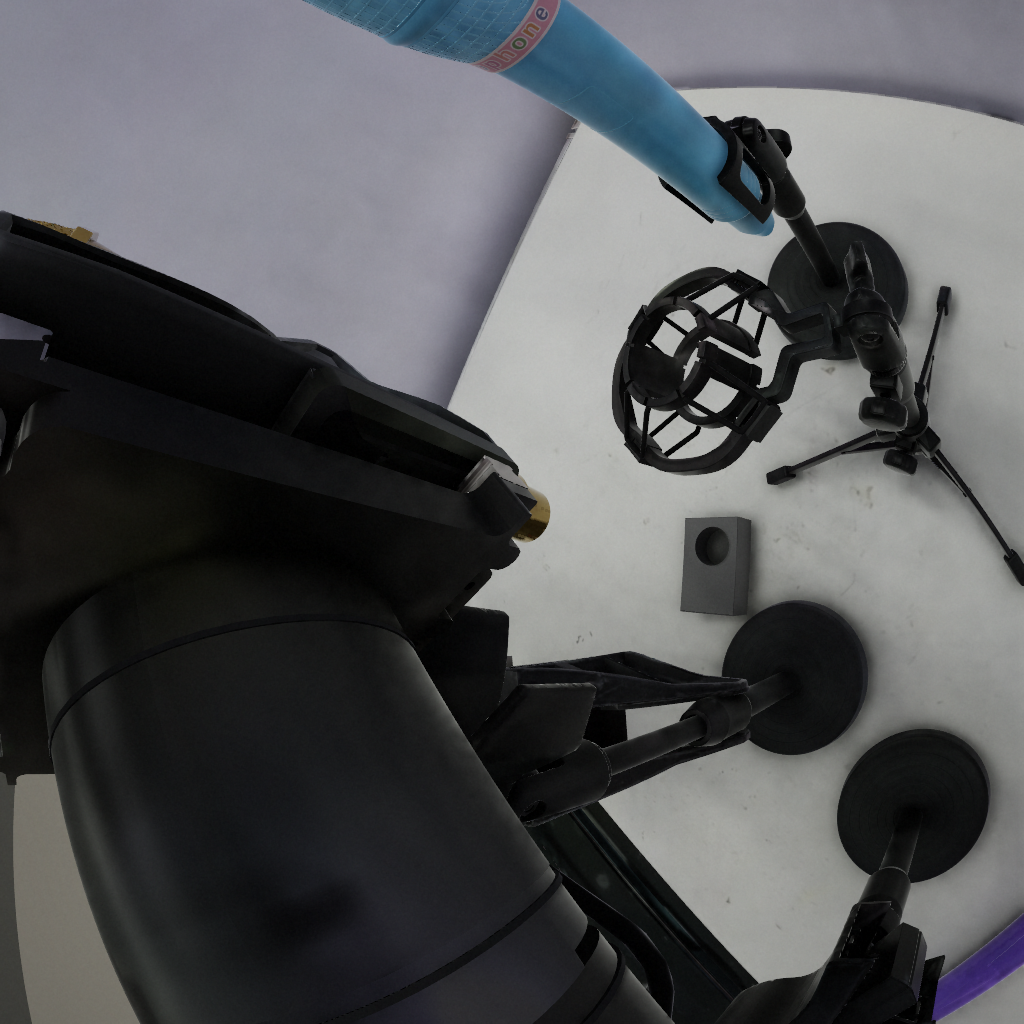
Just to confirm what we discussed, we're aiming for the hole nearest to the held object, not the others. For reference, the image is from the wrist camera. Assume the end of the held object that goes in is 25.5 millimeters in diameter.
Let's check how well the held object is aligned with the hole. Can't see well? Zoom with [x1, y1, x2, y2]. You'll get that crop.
[470, 350, 820, 700]
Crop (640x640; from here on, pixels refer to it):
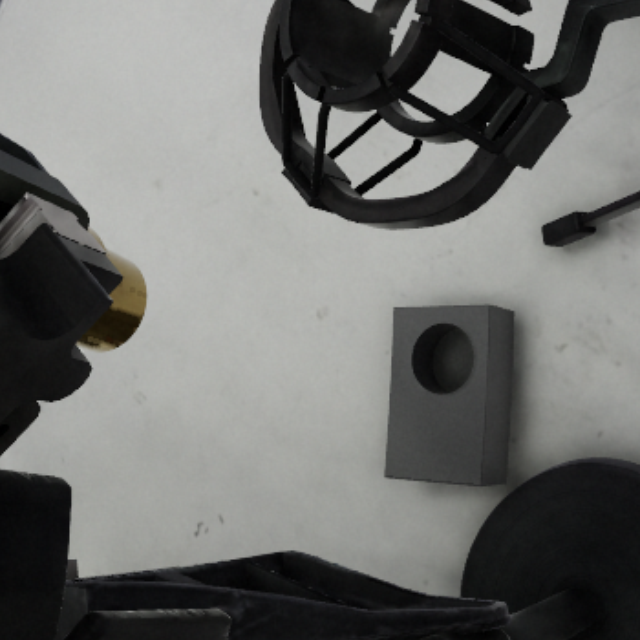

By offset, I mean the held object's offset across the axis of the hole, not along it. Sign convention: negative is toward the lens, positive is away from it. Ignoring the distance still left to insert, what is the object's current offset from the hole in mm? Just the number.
1.5

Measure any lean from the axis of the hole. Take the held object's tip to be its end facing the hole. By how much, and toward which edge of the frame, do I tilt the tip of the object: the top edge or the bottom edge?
8.5° toward the top edge

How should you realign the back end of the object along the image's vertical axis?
Tilt it down

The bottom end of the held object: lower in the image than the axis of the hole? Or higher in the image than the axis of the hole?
Higher

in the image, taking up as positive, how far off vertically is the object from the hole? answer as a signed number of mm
+1.1 mm

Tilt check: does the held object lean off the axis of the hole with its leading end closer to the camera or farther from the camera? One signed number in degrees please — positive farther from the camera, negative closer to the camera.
9.3

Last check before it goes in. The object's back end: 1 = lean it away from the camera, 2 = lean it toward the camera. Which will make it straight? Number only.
1
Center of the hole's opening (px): [442, 358]
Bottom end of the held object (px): [107, 304]
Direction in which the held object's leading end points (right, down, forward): [0.61, 0.25, 0.75]
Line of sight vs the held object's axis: 39.3°
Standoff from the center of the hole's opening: 182.0 mm
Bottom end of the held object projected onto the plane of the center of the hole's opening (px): [439, 355]
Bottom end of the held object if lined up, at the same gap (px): [111, 309]
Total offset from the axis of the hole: 1.9 mm
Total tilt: 12.6°
